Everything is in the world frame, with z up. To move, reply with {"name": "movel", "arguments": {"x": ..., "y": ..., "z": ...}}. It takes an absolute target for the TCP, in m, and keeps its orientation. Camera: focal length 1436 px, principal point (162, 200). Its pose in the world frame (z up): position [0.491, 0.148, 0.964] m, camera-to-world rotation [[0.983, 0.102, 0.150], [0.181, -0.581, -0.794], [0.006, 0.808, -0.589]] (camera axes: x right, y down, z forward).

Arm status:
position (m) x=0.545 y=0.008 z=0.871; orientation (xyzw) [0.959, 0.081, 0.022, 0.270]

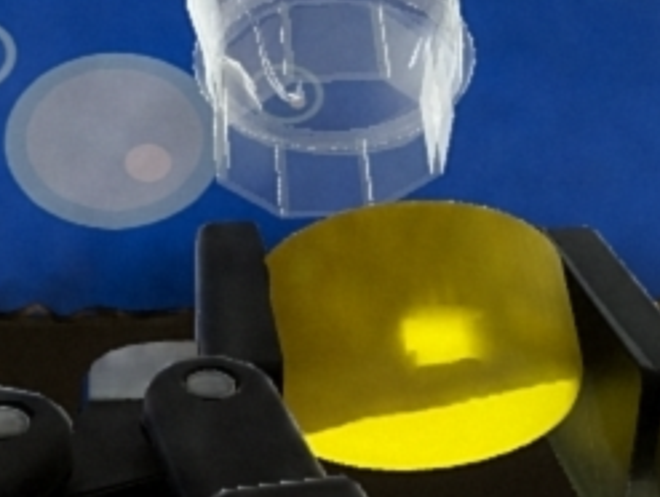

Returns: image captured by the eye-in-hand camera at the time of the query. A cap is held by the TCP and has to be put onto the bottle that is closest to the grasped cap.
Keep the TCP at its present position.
{"name": "movel", "arguments": {"x": 0.545, "y": 0.008, "z": 0.871}}

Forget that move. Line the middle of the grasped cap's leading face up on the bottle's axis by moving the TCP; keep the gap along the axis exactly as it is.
{"name": "movel", "arguments": {"x": 0.538, "y": 0.006, "z": 0.871}}
